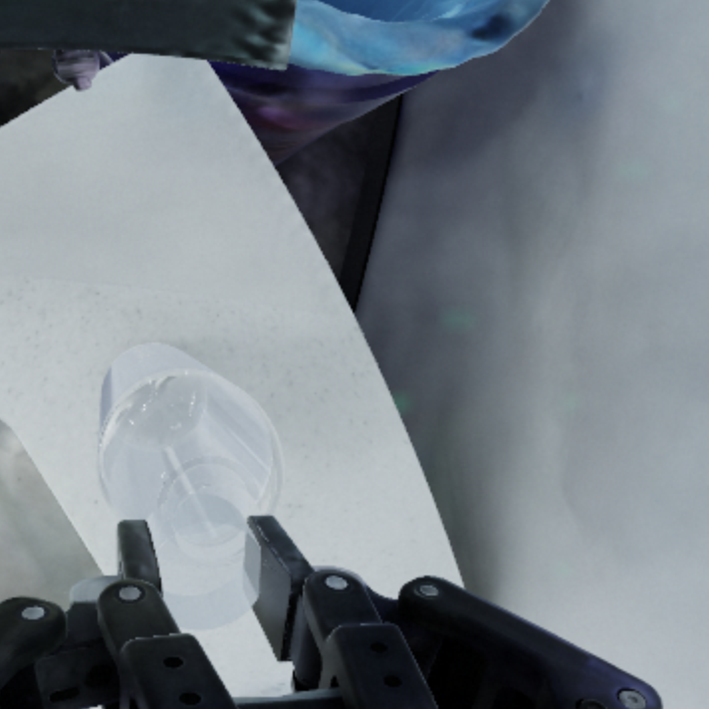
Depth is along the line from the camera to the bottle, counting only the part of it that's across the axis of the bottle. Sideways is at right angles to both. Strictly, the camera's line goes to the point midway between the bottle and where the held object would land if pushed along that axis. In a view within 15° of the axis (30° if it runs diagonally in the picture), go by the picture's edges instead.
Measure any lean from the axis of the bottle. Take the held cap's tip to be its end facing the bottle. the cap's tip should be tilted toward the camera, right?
no
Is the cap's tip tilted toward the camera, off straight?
Yes.
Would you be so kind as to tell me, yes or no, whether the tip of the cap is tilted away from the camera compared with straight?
No
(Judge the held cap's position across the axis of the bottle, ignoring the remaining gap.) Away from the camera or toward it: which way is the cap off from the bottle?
toward
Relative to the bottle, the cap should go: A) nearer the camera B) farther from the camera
B
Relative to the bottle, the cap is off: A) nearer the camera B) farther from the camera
A
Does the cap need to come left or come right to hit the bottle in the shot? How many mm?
Right, 8.2 mm
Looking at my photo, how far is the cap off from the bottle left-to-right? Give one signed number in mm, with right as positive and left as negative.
-8.2 mm
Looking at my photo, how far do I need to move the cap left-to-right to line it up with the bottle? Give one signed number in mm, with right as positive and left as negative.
+8.2 mm
